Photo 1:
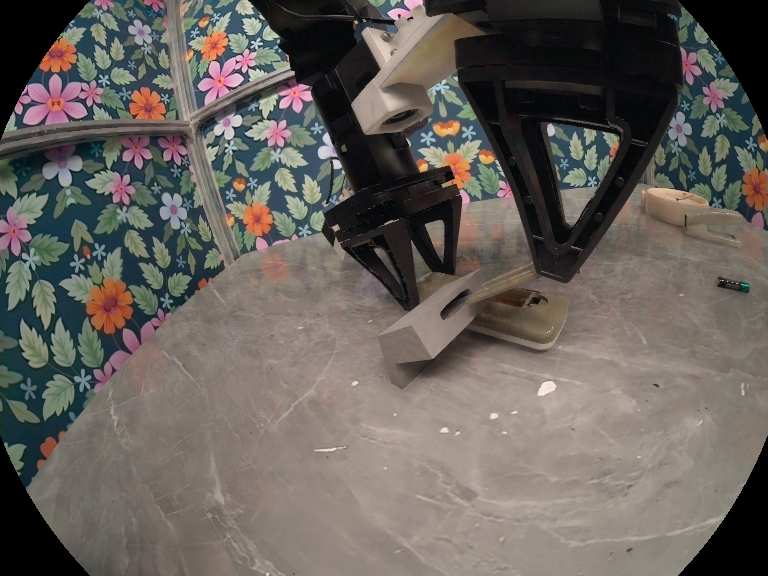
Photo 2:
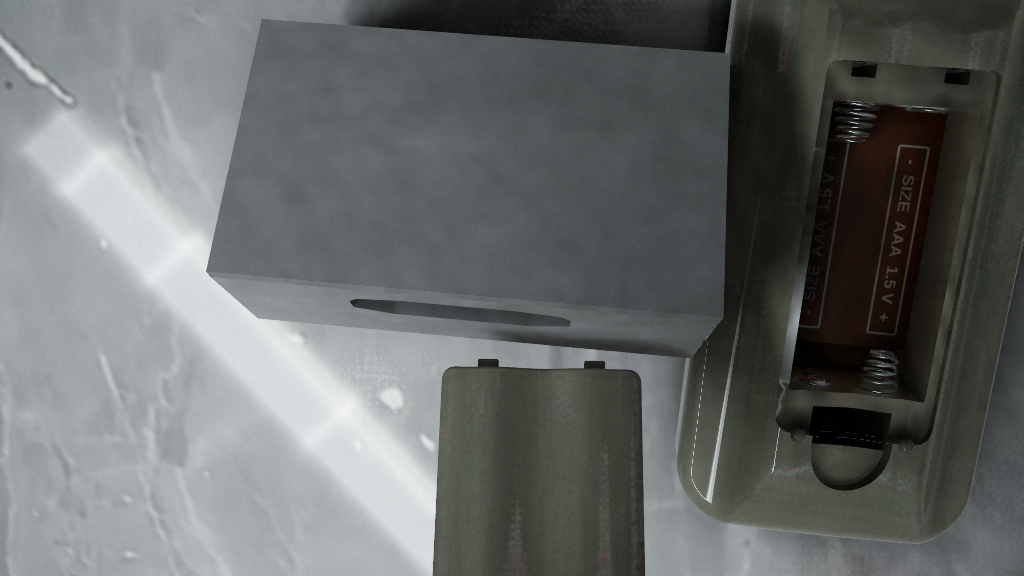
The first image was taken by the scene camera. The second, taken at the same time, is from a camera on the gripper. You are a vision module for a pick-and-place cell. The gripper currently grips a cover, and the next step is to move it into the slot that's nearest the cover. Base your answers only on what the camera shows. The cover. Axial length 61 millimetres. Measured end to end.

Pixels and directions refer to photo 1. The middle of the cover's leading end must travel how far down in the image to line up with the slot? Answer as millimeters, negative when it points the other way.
+1.4
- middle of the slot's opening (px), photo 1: (457, 303)
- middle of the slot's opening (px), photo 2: (460, 313)
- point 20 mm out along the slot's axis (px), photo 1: (484, 293)
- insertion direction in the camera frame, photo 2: [0.10, -0.95, 0.30]
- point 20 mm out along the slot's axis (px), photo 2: (440, 475)

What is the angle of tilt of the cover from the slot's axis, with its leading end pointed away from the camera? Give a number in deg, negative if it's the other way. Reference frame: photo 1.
-5

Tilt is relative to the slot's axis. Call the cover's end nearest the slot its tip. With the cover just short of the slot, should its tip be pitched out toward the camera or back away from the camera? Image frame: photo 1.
Back away from the camera
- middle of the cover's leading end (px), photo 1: (474, 294)
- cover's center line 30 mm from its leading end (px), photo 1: (521, 275)
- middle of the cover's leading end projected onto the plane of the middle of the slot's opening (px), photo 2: (544, 323)

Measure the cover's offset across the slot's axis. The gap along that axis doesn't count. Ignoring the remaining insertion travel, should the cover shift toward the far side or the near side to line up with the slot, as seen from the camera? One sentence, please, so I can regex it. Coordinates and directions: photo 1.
It should shift toward the near side.

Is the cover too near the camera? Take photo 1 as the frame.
No
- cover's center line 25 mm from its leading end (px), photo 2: (538, 570)
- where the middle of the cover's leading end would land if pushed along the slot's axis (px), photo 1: (469, 296)
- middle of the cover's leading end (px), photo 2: (541, 358)

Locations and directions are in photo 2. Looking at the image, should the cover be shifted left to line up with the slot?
Yes

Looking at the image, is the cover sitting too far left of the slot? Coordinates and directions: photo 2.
No
